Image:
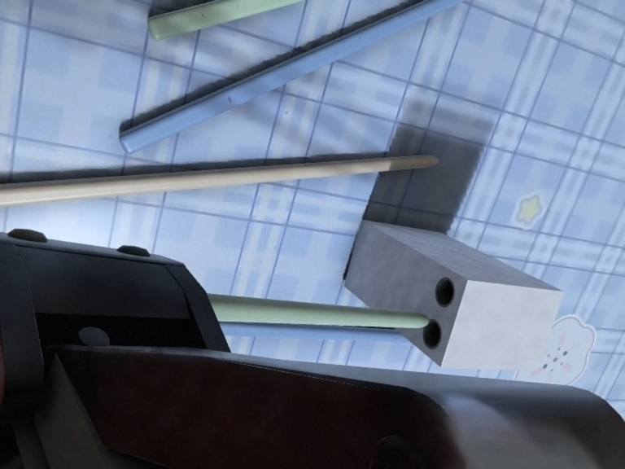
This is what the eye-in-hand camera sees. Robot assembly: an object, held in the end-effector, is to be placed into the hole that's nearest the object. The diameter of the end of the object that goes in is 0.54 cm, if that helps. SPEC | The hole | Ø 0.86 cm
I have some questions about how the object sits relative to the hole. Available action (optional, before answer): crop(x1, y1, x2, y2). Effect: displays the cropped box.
crop(340, 280, 460, 400)
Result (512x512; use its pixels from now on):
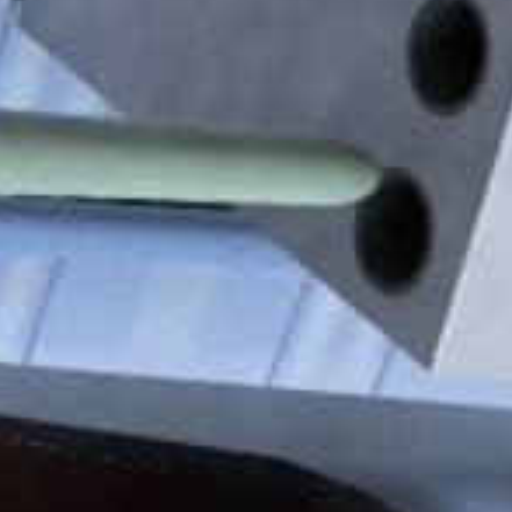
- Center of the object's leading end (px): (374, 174)
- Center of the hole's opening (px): (392, 231)
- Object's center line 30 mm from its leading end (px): (132, 159)
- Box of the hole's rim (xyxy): [359, 176, 427, 286]
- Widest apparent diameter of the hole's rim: 109 px
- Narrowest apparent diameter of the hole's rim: 68 px
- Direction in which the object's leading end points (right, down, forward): [0.72, 0.14, 0.68]
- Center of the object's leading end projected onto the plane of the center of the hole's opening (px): (394, 175)
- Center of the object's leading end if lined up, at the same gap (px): (373, 230)
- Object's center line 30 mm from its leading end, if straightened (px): (52, 150)
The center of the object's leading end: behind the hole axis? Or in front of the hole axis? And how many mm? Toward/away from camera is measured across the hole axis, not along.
Behind, 0.1 mm
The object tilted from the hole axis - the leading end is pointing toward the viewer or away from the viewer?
Away
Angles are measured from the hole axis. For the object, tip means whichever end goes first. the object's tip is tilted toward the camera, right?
no
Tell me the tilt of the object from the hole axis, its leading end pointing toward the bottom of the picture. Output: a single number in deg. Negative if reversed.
-1
